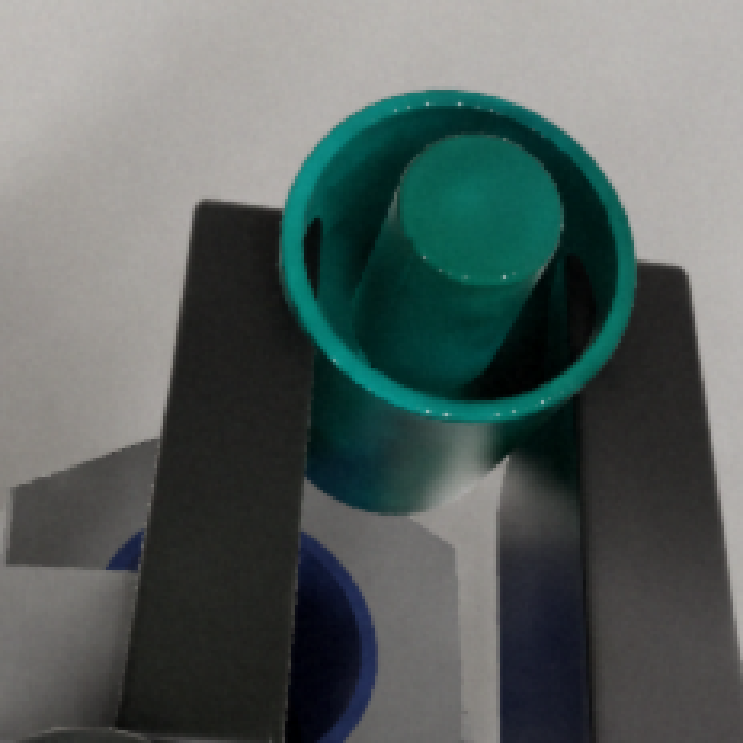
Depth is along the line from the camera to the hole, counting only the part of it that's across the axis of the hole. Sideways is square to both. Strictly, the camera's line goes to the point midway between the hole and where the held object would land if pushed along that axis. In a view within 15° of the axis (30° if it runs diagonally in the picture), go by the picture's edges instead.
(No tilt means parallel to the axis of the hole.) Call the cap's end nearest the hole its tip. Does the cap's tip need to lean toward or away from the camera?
It needs to lean toward the camera.
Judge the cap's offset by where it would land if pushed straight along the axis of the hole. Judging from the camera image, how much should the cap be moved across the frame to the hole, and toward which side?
2 mm toward the left
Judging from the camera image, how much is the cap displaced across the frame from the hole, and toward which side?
2 mm toward the right
